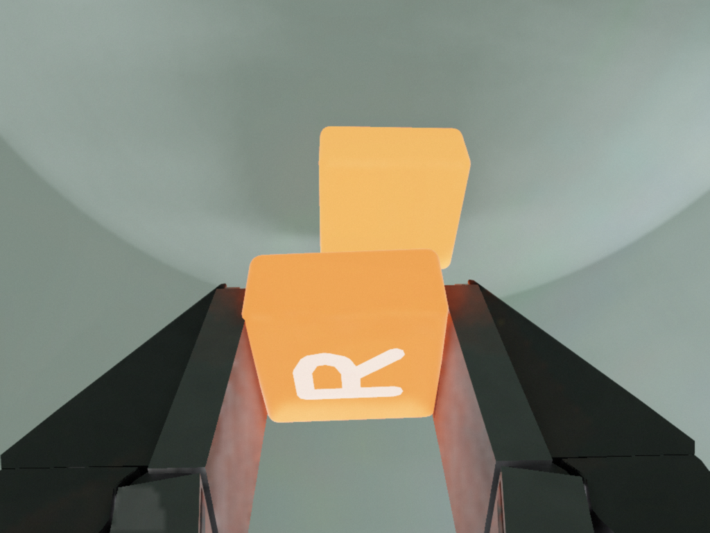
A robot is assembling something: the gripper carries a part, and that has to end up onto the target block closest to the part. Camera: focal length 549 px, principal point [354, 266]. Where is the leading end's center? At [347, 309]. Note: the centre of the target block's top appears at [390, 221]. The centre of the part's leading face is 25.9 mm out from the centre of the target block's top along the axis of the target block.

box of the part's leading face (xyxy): [249, 243, 437, 362]
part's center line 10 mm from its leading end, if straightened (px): [348, 352]
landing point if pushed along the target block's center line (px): [346, 220]
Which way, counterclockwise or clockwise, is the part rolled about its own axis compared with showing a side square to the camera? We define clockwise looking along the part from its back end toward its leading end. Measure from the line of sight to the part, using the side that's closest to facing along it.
counterclockwise
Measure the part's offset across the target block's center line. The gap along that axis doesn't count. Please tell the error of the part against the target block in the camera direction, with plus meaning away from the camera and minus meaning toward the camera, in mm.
-1.1 mm
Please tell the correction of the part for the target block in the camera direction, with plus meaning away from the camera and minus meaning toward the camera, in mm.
+1.1 mm
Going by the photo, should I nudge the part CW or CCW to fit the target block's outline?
Nudge it 4° CW.
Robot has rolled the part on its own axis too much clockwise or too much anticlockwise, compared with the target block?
anticlockwise
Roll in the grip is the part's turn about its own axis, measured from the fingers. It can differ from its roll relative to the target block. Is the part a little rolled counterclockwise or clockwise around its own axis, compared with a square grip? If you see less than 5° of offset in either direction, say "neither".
neither
